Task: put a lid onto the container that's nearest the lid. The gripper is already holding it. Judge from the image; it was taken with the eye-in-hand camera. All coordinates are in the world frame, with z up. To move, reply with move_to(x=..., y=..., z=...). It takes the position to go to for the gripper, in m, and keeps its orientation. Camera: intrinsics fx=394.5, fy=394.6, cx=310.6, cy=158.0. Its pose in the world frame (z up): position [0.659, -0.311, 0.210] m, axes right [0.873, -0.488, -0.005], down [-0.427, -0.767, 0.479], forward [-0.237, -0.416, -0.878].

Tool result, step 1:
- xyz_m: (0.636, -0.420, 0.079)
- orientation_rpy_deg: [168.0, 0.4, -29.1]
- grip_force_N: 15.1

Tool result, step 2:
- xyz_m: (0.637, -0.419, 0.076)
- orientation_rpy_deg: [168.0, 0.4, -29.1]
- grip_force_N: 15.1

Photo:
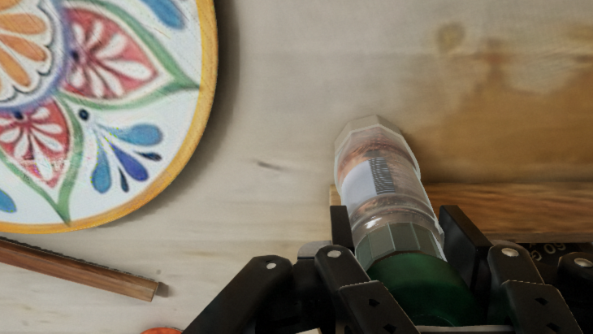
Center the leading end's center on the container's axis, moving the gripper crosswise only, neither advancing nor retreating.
move_to(x=0.637, y=-0.421, z=0.076)

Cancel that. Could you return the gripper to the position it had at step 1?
move_to(x=0.636, y=-0.420, z=0.079)

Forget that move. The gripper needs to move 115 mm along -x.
move_to(x=0.522, y=-0.419, z=0.076)
